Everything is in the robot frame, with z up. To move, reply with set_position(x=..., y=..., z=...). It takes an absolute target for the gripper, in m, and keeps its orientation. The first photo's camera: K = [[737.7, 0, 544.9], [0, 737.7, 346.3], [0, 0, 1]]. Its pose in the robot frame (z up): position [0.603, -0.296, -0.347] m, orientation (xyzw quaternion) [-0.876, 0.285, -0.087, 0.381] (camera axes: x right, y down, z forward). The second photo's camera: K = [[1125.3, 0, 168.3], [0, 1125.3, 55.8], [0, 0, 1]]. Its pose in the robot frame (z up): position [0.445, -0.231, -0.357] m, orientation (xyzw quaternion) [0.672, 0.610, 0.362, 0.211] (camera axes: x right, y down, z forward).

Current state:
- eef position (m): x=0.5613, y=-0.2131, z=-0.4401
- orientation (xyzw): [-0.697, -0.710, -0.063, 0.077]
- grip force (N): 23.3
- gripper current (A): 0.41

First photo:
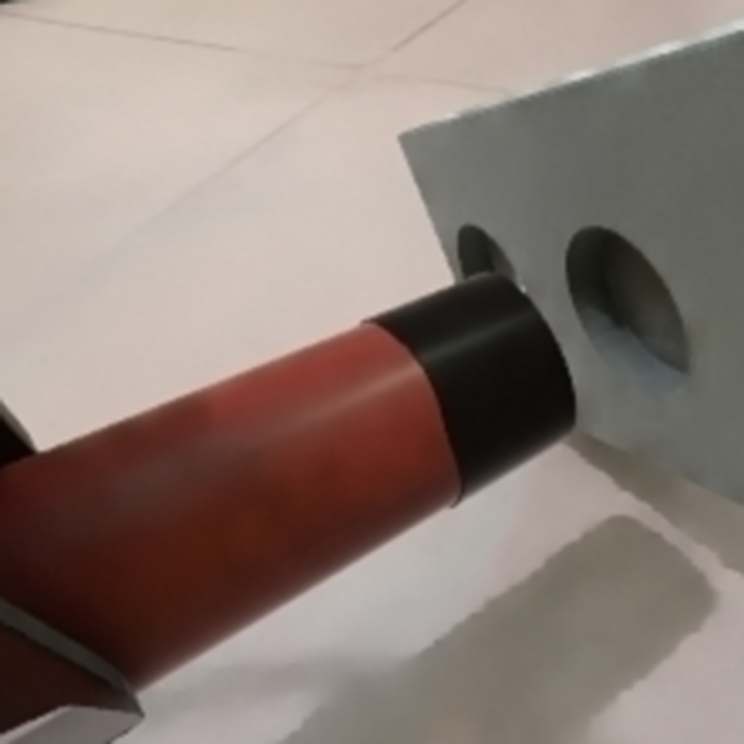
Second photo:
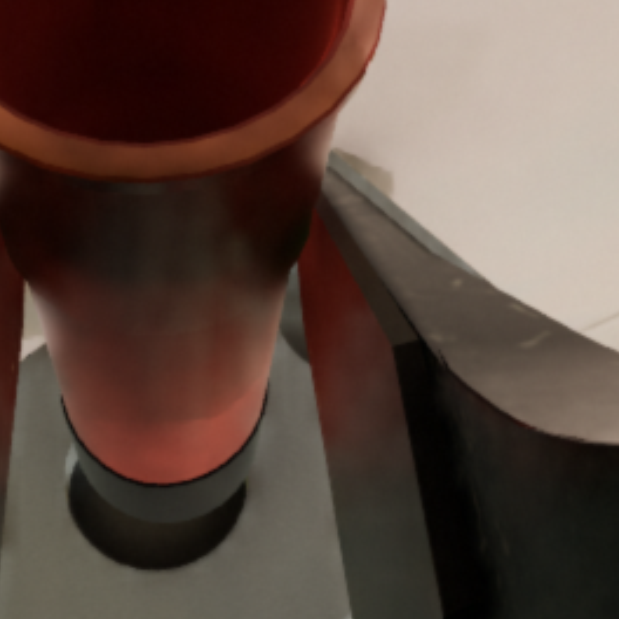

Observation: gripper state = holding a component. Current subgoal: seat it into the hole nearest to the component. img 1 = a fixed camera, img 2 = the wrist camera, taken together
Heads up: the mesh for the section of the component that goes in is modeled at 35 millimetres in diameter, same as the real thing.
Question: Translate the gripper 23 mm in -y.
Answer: set_position(x=0.5613, y=-0.2361, z=-0.4401)
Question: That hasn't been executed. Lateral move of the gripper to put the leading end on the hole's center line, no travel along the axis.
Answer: set_position(x=0.5614, y=-0.2156, z=-0.4406)
